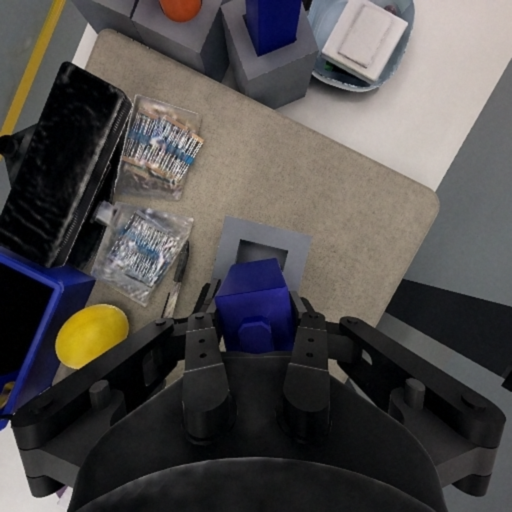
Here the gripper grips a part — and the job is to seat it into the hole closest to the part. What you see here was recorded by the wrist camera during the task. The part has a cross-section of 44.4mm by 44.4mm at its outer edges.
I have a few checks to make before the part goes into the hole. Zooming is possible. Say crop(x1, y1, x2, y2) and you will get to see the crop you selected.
crop(220, 200, 370, 350)
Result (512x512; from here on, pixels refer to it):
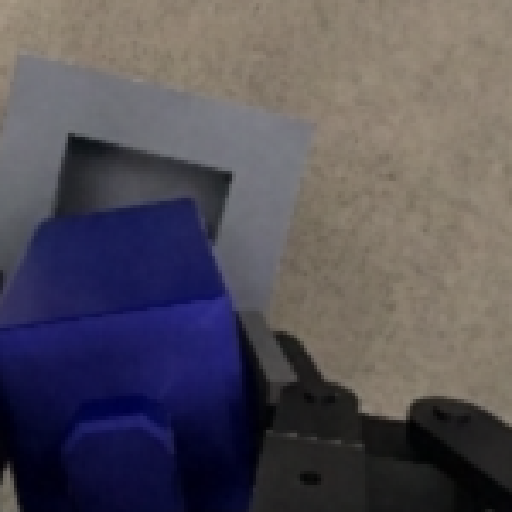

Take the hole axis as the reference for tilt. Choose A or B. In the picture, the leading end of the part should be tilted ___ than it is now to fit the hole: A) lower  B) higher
A

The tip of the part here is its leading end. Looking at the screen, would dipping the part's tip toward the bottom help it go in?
Yes

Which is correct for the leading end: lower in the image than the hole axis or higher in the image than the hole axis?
Lower

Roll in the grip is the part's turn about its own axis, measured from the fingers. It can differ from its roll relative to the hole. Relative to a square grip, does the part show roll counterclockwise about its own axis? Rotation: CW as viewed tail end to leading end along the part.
Yes

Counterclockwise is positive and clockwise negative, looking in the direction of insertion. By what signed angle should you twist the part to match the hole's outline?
-23°

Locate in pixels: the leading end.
(128, 282)

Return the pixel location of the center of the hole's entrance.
(131, 234)

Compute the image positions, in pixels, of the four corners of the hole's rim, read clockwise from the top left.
(68, 132), (234, 172), (192, 335), (29, 295)

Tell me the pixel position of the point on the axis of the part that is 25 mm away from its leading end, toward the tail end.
(127, 315)

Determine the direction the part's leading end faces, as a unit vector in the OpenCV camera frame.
[0.02, -0.21, 0.98]

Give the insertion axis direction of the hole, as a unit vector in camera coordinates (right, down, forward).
[0.02, -0.07, 1.00]

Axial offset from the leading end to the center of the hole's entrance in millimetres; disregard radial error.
Unclear when looking along the axis: roughly 0 to 19 mm. A look from the side would settle it.

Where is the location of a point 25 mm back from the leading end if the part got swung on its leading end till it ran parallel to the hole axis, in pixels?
(127, 302)

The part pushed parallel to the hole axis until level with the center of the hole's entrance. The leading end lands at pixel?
(128, 278)
